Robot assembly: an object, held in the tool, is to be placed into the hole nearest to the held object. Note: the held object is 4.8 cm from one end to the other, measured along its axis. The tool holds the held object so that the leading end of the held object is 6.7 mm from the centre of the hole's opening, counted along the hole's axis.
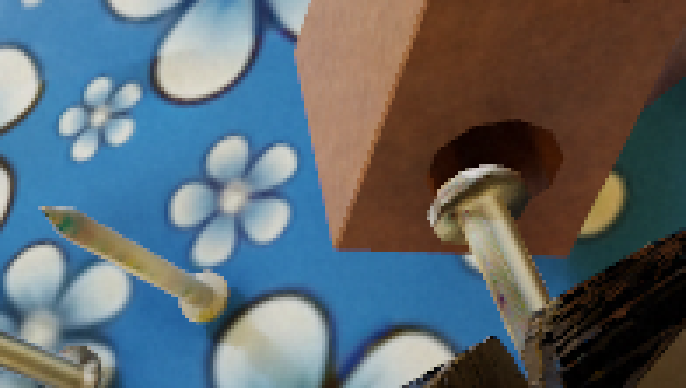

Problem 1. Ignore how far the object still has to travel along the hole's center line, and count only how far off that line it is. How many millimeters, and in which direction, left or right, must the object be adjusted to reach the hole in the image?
3 mm, right
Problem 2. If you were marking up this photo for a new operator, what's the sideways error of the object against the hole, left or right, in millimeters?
Left, 3 mm
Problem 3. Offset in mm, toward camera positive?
6 mm
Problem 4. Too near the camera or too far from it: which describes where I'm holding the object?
Too near the camera.
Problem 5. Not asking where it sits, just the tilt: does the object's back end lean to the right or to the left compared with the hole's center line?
Right
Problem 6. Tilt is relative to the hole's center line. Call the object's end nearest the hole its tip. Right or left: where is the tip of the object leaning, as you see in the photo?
left
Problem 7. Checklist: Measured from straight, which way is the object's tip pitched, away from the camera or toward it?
The tip is pitched 7° toward the camera.
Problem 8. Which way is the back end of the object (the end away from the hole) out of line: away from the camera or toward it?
Away from the camera
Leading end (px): [470, 187]
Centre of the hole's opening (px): [495, 169]
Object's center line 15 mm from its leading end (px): [522, 297]
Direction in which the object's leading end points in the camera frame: [-0.34, -0.68, 0.65]
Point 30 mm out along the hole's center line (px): [562, 383]
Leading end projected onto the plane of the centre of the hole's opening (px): [457, 144]
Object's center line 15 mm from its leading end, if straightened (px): [502, 294]
